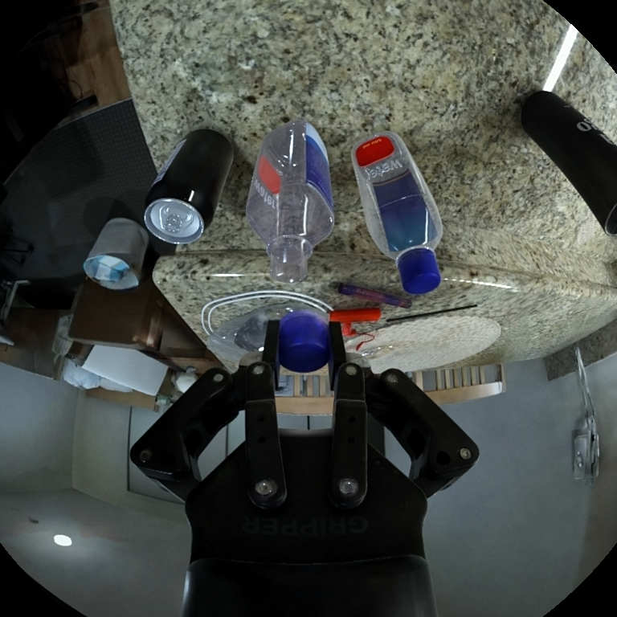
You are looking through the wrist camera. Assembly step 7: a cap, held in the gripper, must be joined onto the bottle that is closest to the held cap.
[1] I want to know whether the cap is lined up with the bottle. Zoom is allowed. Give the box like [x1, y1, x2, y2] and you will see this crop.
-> [200, 240, 380, 420]
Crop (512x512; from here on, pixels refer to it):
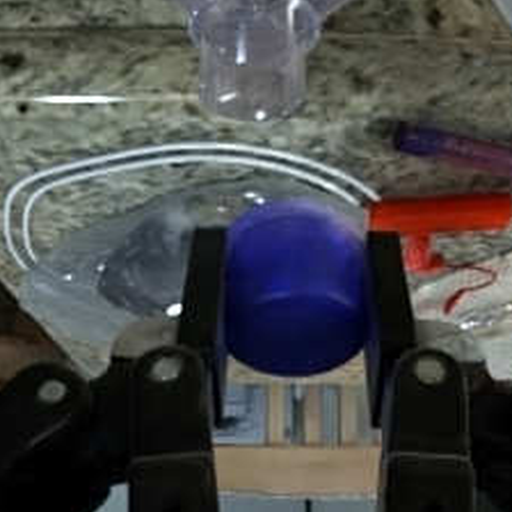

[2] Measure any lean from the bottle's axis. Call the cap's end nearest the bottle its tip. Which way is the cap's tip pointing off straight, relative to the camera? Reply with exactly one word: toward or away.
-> away

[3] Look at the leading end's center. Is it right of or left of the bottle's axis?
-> right

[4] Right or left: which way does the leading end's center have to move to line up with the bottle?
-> left

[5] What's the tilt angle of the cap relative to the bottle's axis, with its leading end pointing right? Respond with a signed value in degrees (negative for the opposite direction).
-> 1
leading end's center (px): (293, 251)
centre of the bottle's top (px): (251, 93)
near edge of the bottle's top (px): (250, 60)
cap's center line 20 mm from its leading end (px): (293, 326)
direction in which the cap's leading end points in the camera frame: [-0.02, -0.67, 0.74]
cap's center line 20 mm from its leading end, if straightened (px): (293, 342)
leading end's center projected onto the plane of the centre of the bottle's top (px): (293, 96)
